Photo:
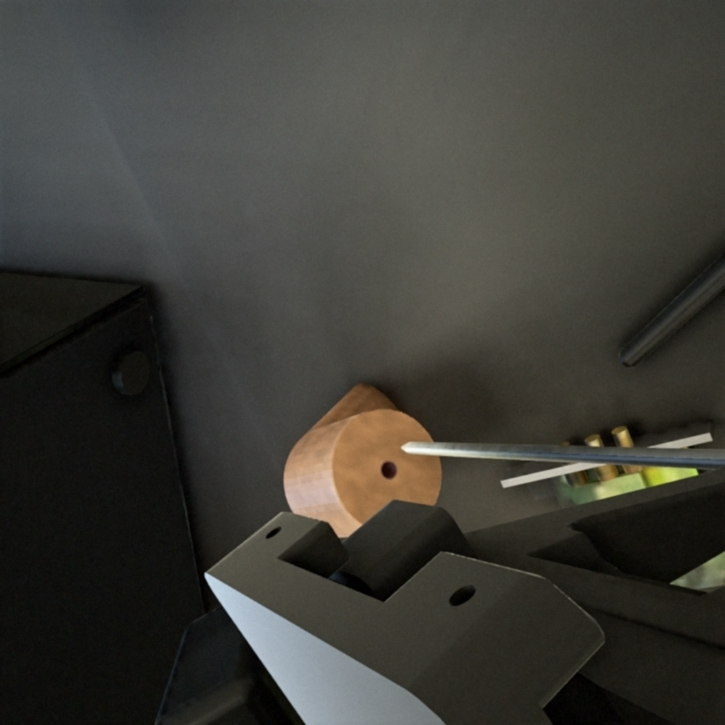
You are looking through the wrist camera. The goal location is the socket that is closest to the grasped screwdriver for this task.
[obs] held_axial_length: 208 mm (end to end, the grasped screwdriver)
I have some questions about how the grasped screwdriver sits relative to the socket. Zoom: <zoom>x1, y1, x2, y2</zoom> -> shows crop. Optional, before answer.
<zoom>370, 410, 470, 510</zoom>
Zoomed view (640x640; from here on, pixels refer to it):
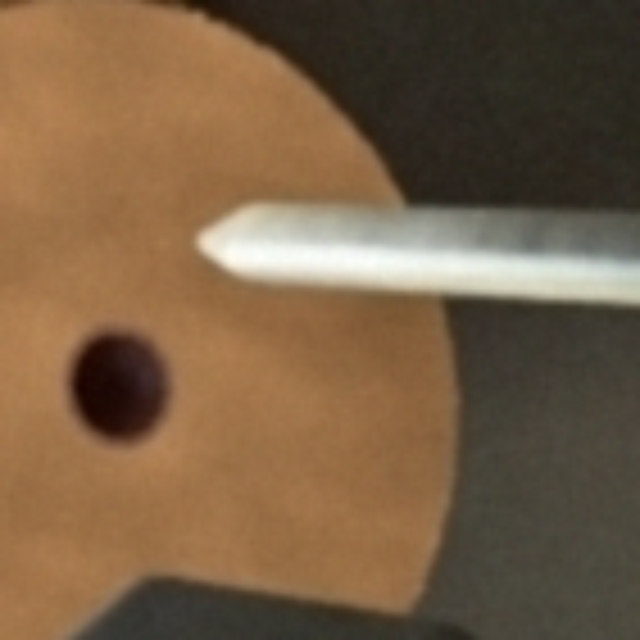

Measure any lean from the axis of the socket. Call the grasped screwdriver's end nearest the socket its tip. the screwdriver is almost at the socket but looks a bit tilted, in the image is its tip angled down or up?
its tip is angled up.

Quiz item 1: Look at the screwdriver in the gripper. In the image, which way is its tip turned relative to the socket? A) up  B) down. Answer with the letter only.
A

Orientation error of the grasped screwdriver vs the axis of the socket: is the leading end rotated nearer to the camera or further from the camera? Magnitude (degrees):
3 degrees further

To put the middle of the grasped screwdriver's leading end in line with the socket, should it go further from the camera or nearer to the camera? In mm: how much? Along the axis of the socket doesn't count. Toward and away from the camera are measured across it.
0.5 mm further

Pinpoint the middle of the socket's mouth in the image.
[118, 386]

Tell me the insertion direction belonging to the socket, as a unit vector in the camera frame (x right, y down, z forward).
[-0.45, 0.21, 0.87]

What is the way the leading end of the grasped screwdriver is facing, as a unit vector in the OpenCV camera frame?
[-0.43, 0.07, 0.90]

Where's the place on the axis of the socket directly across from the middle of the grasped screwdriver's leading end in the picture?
[241, 361]

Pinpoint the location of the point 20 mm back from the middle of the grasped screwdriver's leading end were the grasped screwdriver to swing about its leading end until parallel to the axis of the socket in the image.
[404, 192]

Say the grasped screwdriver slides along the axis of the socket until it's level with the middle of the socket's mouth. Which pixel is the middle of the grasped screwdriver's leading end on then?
[85, 271]
